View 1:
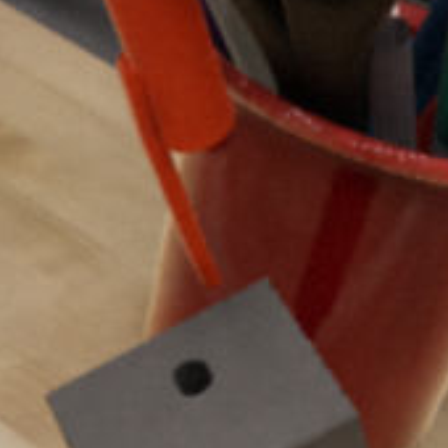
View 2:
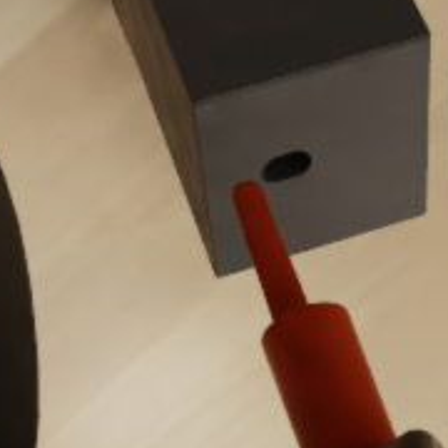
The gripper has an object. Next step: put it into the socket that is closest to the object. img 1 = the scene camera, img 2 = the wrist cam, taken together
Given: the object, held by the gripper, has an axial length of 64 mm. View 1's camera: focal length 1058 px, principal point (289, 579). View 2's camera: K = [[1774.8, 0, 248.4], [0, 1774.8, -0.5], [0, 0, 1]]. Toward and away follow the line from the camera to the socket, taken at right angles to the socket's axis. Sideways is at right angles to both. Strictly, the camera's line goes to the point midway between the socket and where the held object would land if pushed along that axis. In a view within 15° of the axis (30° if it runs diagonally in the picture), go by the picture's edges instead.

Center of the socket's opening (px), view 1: (193, 377)
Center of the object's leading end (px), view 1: (213, 284)
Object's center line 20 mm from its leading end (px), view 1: (165, 165)
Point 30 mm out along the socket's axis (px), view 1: (114, 211)
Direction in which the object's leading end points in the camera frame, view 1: [0.22, 0.47, 0.86]
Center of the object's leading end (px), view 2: (243, 185)
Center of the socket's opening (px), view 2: (286, 166)
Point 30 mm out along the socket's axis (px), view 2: (375, 377)
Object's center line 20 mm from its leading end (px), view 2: (298, 332)
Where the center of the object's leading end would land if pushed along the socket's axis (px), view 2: (226, 141)
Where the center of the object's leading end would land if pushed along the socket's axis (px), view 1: (226, 317)
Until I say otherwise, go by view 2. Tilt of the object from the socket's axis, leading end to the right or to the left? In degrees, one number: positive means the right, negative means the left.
1
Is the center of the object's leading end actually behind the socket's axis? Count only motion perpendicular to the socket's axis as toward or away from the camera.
No
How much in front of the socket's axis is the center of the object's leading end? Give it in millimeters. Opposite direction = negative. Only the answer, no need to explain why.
9.3
